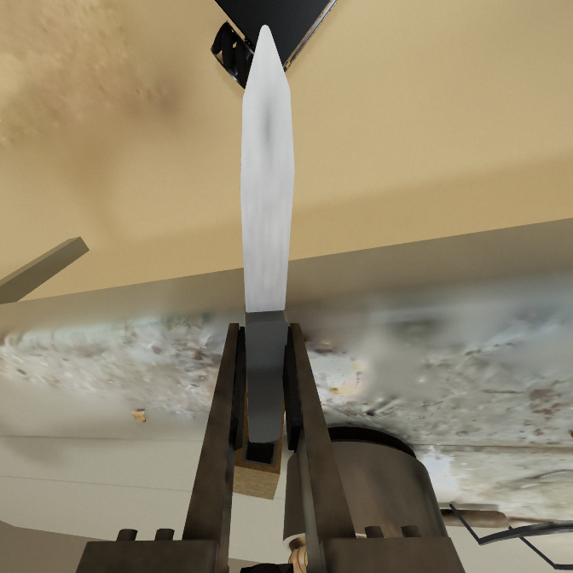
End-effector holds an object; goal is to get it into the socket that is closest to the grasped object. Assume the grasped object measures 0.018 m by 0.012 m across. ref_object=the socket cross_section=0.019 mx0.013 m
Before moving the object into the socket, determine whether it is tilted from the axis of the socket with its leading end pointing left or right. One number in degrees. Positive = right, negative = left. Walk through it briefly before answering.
Leading end at (263, 432)
50 mm back along its center line: (264, 383)
If it were straight, that would be at (270, 383)
The difference has a component of 6.4 px left
At about 2.04 px/mm, that's 6.4 / 2.04 = 3.1 mm
Its rear end leans asin(3.1 / 50) = 4° that way, so its leading end points right
So: 4

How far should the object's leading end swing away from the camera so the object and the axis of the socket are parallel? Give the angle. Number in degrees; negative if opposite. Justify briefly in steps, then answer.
If it were straight, the object would be seen about 25° from end-on
It's seen about 25° from end-on
Its rear end leans 25 - 25 = 0°
So: 0

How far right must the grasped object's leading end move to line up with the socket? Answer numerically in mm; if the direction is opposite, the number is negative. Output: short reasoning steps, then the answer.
Leading end at (263, 432), socket at (259, 451)
Gap along the axis ≈ 33.8 mm
Pushed straight in, it lands at (260, 456)
Its miss has a component of 1.0 px right
Scale that way ≈ 1.47 px/mm
Offset = 1.0 / 1.47 = 0.7 mm
So: -0.7

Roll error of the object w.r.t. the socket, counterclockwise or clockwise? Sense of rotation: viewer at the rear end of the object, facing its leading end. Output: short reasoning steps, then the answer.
Across its leading end, its midline runs from (255, 433) to (271, 431)
Matched to the socket, that would run from (255, 431) to (271, 433)
So it's rolled about 14° counterclockwise
So: counterclockwise

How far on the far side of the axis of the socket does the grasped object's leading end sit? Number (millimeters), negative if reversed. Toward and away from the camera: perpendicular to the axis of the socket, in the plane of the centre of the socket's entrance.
-2.9

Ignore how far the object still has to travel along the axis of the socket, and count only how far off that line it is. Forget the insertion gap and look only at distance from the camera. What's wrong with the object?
Too close to the camera.

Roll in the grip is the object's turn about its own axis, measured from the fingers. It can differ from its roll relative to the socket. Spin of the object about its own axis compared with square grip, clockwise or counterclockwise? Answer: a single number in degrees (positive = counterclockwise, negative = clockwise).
5

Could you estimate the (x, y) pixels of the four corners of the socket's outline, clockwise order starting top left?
(247, 439), (274, 443), (272, 464), (244, 459)

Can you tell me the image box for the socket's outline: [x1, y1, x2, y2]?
[244, 439, 274, 464]

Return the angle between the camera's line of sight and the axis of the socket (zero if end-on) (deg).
22°

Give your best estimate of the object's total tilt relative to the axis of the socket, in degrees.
4°
